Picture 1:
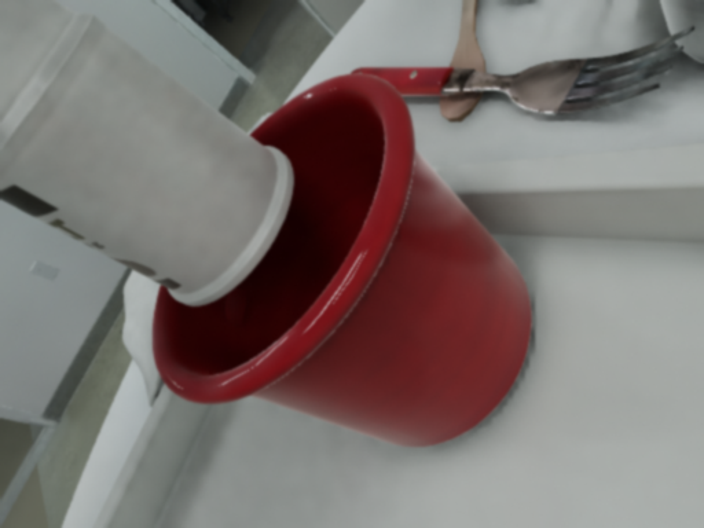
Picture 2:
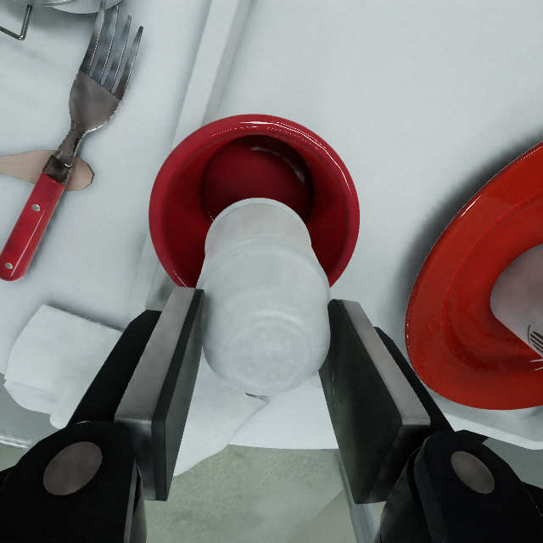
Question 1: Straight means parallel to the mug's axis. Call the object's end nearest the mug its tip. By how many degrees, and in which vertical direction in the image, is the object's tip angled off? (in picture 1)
2° down

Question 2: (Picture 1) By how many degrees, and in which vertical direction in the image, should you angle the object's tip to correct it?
2° up

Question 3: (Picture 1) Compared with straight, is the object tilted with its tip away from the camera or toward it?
It's tilted with its tip away from the camera.

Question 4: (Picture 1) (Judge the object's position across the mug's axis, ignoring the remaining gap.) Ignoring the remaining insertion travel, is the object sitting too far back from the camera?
Yes.

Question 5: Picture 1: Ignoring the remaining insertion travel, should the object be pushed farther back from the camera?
No.

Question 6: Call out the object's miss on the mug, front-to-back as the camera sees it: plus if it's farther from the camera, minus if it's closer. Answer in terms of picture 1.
+5.0 mm

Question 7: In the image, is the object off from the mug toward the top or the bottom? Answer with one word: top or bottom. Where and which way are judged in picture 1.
bottom
